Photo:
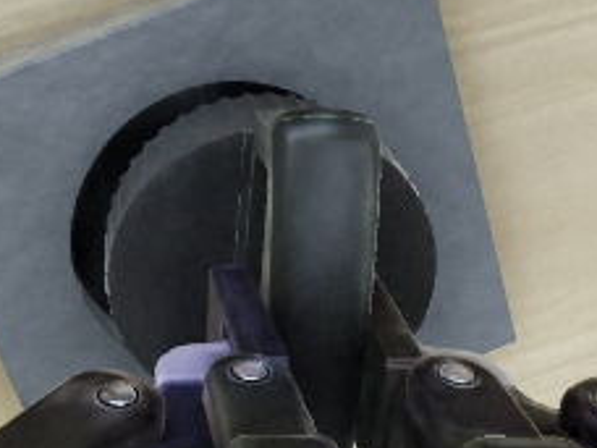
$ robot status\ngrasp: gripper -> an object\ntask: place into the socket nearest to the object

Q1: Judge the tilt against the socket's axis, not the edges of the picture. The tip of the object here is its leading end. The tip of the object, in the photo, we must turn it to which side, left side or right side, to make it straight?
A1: left
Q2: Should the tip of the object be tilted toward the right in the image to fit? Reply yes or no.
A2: no
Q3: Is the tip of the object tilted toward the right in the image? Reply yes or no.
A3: yes
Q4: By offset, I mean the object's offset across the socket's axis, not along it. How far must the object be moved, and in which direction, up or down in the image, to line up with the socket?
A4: 1.6 mm down
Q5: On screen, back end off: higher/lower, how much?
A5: Lower, 4°
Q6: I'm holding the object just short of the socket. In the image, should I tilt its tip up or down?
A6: Down
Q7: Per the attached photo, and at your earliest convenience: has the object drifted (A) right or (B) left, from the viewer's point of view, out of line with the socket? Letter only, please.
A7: A
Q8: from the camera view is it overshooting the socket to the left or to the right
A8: to the right
